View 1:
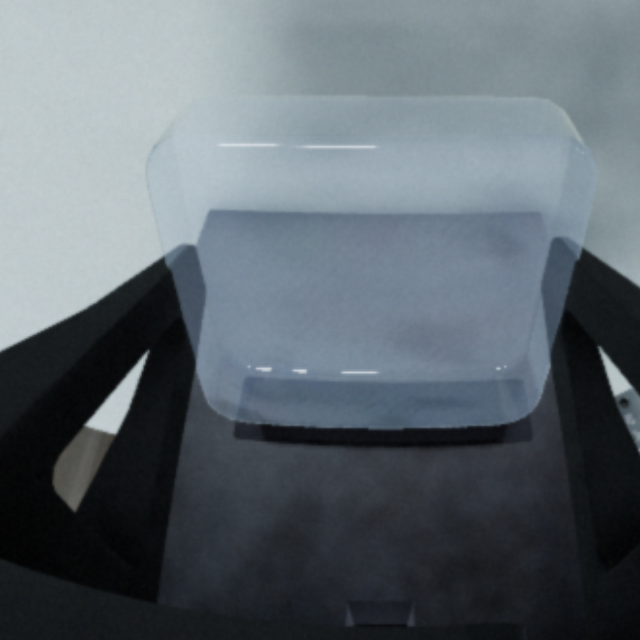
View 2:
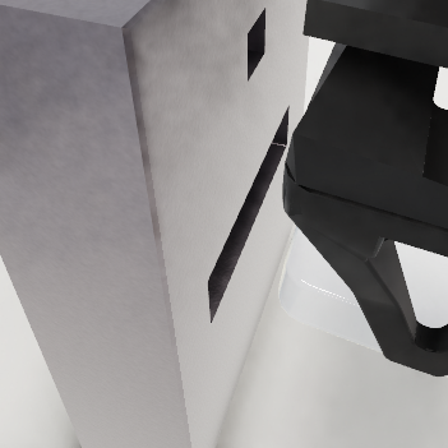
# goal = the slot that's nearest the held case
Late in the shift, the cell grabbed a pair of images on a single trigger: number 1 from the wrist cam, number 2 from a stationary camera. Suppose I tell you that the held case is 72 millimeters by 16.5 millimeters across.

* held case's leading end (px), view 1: (372, 401)
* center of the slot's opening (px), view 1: (383, 413)
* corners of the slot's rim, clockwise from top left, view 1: (244, 376), (523, 378), (533, 441), (232, 438)
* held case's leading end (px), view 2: (309, 193)
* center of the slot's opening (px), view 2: (255, 199)
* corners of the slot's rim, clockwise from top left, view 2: (289, 103), (287, 144), (210, 325), (207, 281)
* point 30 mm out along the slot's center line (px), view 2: (350, 223)
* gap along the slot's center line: 16.2 mm
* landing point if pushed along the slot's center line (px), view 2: (258, 180)
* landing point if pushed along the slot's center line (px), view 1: (373, 432)
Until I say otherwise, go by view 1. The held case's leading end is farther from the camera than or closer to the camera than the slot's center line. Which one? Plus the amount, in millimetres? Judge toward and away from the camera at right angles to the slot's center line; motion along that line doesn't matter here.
5.7 mm closer
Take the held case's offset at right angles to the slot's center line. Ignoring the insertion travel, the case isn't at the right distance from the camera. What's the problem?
It's too close to the camera.
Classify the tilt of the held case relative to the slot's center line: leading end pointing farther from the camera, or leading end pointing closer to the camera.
closer
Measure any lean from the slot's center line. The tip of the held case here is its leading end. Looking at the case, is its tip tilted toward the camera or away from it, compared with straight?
toward
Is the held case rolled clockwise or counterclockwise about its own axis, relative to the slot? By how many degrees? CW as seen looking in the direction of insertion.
1° counterclockwise
